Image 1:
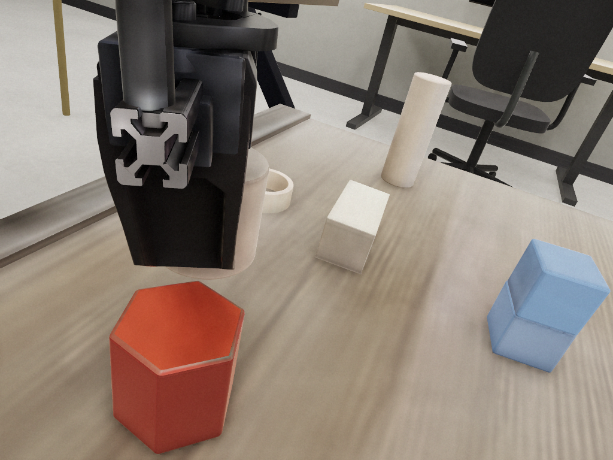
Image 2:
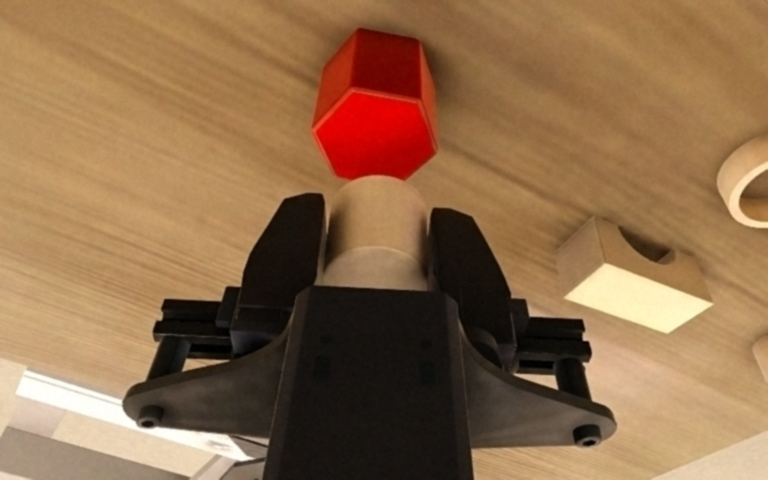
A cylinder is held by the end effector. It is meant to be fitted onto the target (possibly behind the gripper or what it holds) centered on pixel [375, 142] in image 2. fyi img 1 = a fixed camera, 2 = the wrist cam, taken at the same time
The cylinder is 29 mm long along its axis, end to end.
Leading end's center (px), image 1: (205, 249)
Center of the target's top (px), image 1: (181, 320)
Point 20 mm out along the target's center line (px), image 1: (185, 271)
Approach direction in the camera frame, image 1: [-0.21, 0.83, 0.52]
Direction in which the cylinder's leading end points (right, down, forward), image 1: [-0.19, 0.84, 0.51]
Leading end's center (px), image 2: (378, 210)
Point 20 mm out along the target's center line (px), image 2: (372, 182)
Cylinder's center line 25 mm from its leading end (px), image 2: (375, 273)
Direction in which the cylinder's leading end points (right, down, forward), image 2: [0.03, -0.71, 0.70]
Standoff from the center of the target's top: 26.8 mm
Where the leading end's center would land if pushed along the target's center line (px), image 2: (382, 155)
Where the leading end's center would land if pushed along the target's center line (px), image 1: (198, 316)

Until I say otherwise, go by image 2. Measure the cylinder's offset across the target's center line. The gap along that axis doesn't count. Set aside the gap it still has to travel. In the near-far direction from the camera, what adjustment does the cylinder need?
Move it nearer the camera.

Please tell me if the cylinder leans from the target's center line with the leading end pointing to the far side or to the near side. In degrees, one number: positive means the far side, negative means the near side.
0.7

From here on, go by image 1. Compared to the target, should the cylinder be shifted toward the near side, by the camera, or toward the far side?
Toward the near side, 2.0 mm.

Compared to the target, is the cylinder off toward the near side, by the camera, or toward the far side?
Toward the far side, 2.0 mm.
